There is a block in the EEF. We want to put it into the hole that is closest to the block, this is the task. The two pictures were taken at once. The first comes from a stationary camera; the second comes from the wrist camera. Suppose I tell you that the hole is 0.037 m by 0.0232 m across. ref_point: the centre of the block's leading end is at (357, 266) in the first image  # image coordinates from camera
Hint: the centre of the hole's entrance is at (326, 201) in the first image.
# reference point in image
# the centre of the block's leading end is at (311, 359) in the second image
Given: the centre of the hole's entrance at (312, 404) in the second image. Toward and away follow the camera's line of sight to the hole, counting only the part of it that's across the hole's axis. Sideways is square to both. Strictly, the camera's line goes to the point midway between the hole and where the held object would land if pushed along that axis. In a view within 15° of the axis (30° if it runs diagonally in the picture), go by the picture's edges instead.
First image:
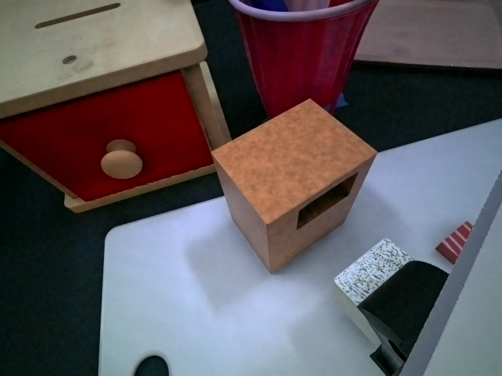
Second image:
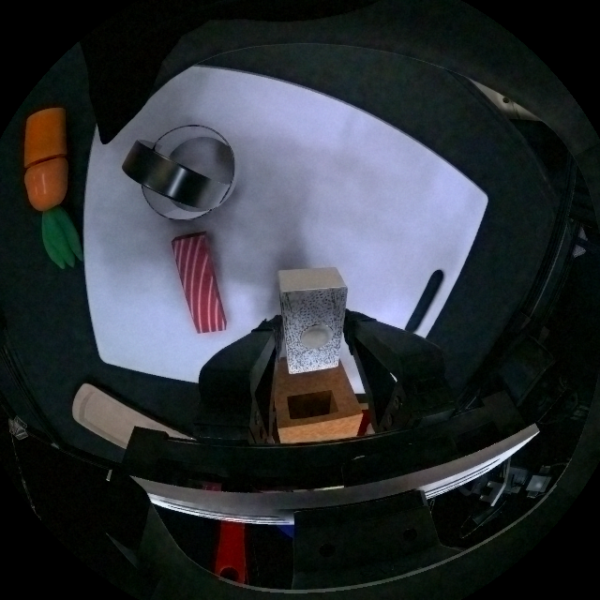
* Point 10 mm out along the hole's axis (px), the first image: (340, 216)
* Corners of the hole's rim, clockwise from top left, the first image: (299, 210), (359, 170), (348, 195), (296, 230)
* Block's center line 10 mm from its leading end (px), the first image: (373, 281)
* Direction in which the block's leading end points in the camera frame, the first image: [-0.55, -0.58, 0.61]
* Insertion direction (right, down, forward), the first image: [-0.55, -0.68, 0.49]
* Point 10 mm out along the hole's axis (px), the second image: (312, 397)
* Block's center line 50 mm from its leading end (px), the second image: (311, 308)
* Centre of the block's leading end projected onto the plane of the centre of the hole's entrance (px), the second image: (311, 385)
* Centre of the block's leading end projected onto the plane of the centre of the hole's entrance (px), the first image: (317, 221)
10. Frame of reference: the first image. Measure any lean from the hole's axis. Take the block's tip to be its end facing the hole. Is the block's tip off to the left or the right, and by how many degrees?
The left, 5°
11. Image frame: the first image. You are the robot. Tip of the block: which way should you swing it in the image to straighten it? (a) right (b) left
a
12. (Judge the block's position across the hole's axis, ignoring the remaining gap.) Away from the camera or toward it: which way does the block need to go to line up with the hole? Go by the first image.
toward
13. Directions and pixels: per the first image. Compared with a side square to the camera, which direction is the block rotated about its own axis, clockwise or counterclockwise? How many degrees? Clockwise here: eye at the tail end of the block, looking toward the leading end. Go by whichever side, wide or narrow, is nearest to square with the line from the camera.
Clockwise, 23°
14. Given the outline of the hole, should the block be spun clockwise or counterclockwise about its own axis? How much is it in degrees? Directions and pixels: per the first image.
Counterclockwise, 1°
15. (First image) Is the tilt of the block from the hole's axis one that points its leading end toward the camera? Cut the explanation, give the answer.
No
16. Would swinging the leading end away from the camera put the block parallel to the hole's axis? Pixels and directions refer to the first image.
No
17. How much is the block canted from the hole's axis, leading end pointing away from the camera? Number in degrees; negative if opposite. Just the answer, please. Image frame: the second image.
9
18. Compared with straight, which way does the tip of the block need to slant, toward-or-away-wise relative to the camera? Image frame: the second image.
Toward the camera
